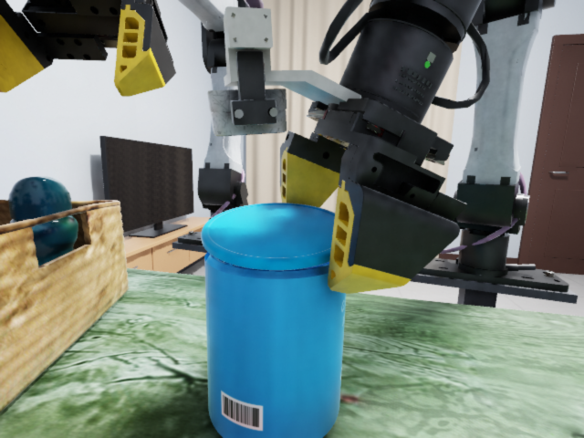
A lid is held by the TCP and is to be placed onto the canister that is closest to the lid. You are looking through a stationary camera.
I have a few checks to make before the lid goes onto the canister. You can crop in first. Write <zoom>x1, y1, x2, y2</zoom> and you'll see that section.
<zoom>170, 120, 440, 390</zoom>
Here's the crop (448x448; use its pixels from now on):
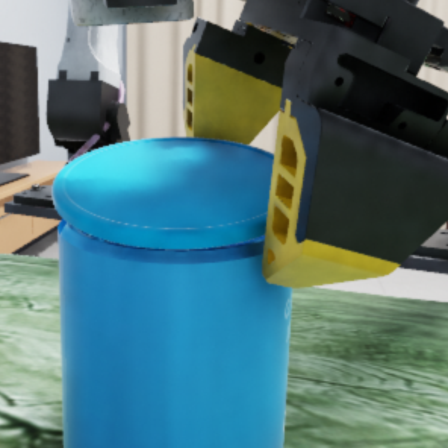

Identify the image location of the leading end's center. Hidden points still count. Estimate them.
[180, 186]

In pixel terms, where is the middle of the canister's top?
[178, 214]

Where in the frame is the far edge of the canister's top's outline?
[179, 190]

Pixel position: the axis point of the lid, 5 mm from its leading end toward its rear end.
[180, 174]

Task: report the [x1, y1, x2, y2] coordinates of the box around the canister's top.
[66, 190, 286, 250]

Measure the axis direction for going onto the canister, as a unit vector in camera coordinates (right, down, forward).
[-0.02, 0.99, 0.17]

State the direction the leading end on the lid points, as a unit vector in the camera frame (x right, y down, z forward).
[-0.02, 0.93, 0.36]

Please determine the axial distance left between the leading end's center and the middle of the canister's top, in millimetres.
12 mm

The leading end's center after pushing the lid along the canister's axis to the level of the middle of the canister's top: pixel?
[179, 213]

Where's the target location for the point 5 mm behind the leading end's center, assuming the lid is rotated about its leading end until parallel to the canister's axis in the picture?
[180, 174]

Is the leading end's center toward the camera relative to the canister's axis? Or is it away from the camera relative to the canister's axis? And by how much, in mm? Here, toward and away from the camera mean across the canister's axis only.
Hard to tell from this view: somewhere between 3 mm toward and 8 mm away. A closer look or another angle would help.

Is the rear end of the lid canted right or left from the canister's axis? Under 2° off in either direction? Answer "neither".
neither

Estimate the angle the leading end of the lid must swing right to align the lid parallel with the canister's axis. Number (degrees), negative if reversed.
-1

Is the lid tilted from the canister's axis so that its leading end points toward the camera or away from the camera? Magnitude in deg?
Away, 11°

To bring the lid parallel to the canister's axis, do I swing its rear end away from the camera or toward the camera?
Away
